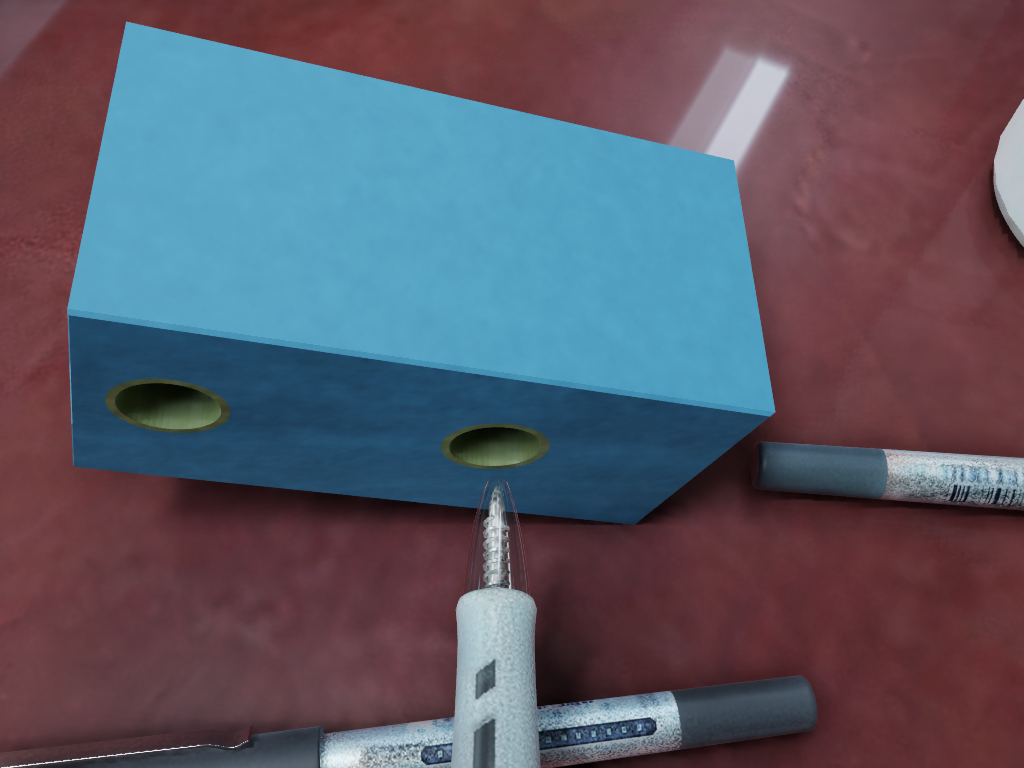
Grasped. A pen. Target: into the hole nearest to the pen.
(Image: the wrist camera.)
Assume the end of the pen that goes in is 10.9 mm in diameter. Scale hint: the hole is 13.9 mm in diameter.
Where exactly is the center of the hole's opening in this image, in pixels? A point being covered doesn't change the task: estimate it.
(495, 447)
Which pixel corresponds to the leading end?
(496, 481)
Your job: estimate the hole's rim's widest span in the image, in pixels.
92 px
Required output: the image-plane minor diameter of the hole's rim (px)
38 px
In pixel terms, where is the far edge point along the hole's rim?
(495, 465)
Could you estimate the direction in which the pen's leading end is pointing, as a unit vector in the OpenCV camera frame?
[-0.01, -0.88, 0.48]
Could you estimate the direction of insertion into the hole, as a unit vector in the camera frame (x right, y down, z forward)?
[-0.03, -0.88, 0.47]
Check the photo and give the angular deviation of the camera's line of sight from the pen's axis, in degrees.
66 deg
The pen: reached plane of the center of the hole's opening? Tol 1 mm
no
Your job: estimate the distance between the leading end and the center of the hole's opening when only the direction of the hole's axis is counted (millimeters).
7.7 mm
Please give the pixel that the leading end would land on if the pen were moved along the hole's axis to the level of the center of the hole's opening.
(495, 432)
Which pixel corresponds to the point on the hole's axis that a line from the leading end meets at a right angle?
(496, 495)
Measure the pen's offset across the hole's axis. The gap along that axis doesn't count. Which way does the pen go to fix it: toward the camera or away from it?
Away from the camera, 5.3 mm.
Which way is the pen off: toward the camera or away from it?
Toward the camera, 5.3 mm.
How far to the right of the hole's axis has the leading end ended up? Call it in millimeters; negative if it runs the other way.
0.1
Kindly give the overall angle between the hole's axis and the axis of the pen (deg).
1 deg
